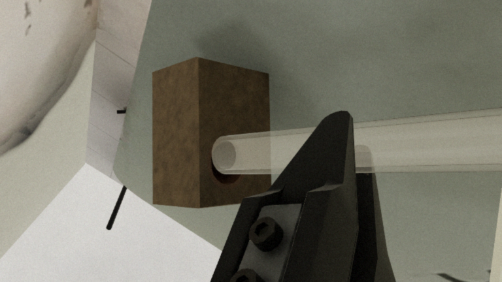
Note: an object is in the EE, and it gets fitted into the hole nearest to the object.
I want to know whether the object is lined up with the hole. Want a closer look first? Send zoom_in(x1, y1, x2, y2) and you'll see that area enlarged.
zoom_in(130, 70, 320, 260)
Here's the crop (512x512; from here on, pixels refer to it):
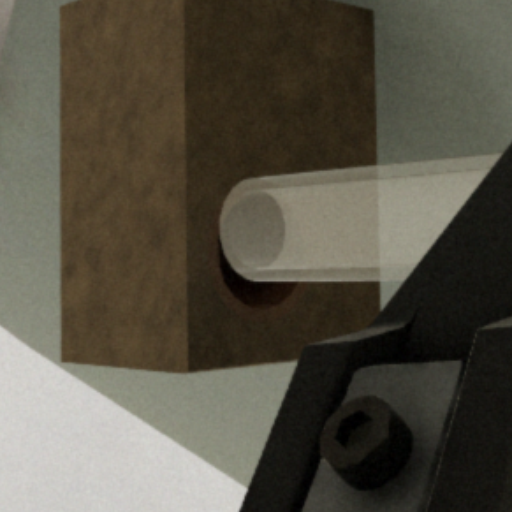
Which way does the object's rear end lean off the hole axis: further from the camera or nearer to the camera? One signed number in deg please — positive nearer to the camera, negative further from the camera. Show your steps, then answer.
If it were straight, the object would be seen about 41° from end-on
It's seen about 45° from end-on
Its rear end leans 45 - 41 = 4° further from the camera, so its leading end points nearer to the camera
Answer: -4
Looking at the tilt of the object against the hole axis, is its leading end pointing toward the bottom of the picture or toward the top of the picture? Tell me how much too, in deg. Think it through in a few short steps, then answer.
Leading end at [257, 229]
20 mm back along its center line: [383, 222]
If it were straight, that would be at [376, 222]
The difference has a component of 0.0 px toward the top of the picture
At about 8.97 px/mm, that's 0.0 / 8.97 = 0.0 mm
Its rear end leans asin(0.0 / 20) = 0° that way
Answer: 0°
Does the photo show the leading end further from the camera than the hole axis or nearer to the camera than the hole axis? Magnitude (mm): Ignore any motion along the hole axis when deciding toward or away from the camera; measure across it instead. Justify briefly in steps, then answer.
Leading end at [257, 229], hole at [262, 250]
Gap along the axis ≈ 7.2 mm
Pushed straight in, it lands at [221, 231]
Its miss has a component of 40.8 px nearer to the camera
Scale that way ≈ 5.78 px/mm
Offset = 40.8 / 5.78 = 7.1 mm
Answer: 7.1 mm nearer
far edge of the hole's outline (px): [304, 248]
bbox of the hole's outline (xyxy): [217, 192, 304, 309]
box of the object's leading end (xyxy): [219, 178, 293, 280]
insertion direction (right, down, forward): [-0.71, 0.06, 0.70]
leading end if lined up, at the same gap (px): [299, 249]
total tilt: 3°
